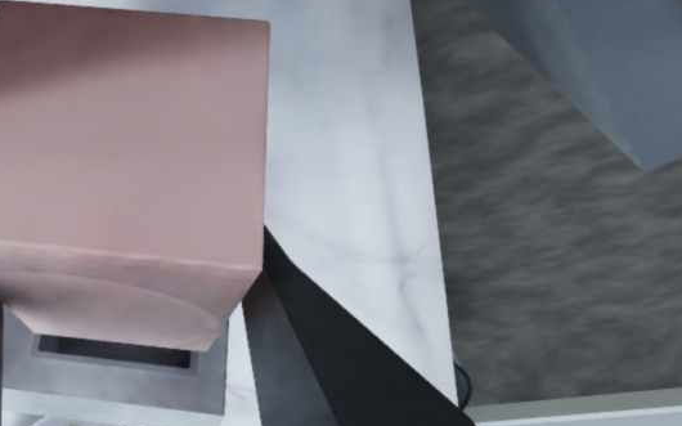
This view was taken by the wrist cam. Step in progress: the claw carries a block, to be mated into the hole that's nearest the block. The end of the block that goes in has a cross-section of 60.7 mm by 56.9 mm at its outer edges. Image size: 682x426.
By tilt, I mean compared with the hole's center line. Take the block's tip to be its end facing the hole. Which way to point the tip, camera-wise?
Toward the camera.

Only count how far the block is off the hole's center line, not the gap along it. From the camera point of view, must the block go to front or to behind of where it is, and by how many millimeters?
To behind, 6 mm

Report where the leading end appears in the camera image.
(129, 264)

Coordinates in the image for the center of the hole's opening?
(123, 292)

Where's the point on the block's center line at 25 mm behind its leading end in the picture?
(127, 241)

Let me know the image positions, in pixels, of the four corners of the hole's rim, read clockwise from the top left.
(65, 227), (200, 240), (190, 368), (37, 350)

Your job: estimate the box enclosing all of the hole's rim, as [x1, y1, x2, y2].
[37, 227, 200, 368]

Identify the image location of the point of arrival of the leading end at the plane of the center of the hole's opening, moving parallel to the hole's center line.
(134, 303)

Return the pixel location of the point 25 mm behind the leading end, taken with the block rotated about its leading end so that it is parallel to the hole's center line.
(124, 230)
